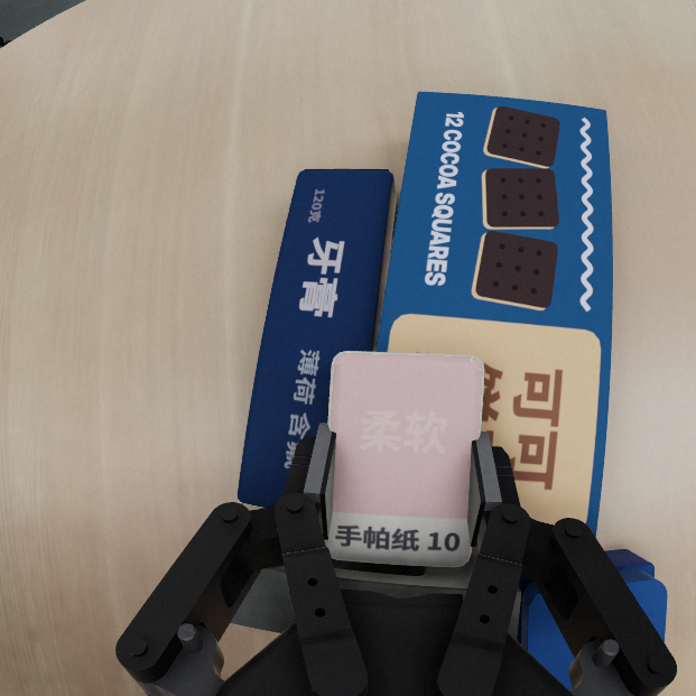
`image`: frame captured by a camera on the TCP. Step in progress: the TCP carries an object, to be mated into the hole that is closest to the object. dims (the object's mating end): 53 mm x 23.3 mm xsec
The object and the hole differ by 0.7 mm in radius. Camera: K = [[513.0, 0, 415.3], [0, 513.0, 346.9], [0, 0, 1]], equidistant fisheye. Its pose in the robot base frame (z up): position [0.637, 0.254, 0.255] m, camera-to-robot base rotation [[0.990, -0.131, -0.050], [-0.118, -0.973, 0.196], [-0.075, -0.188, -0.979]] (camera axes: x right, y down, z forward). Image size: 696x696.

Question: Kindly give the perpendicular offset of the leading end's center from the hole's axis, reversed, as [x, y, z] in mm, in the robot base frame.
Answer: [-15.4, 2.8, -2.3]
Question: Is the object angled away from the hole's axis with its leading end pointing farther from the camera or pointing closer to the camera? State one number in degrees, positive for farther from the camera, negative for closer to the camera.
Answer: -1
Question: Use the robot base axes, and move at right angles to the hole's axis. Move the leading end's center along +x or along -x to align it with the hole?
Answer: -x
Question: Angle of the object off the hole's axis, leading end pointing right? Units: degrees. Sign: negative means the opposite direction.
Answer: 0
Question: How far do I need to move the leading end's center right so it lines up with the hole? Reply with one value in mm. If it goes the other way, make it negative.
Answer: -15.1
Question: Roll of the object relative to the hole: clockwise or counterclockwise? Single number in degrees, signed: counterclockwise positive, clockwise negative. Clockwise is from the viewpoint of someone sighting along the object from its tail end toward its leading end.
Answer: 7
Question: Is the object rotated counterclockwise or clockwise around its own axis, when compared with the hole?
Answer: Counterclockwise
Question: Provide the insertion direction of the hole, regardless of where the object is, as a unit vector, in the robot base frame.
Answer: [-0.18, -0.98, 0.00]
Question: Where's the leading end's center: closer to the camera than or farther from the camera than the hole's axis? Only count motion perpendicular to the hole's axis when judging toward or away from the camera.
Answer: Closer
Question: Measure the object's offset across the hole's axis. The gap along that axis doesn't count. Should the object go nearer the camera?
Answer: No
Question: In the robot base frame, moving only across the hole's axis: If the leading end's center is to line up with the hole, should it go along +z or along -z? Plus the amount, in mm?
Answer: 2.3 mm -z
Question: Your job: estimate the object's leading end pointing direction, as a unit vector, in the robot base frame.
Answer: [-0.18, -0.98, 0.02]
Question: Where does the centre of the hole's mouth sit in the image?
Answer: [354, 562]
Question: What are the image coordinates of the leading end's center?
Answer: [395, 560]
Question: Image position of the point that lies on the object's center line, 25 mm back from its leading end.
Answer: [399, 494]
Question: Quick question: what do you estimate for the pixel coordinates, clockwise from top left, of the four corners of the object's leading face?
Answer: [331, 549], [458, 557], [466, 569], [325, 560]
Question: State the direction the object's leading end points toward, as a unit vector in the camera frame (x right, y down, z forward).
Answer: [-0.07, 0.98, -0.20]
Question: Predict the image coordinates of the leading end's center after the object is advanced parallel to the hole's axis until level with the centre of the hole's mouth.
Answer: [395, 567]
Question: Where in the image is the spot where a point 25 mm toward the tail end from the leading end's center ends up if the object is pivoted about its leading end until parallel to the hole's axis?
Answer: [399, 494]
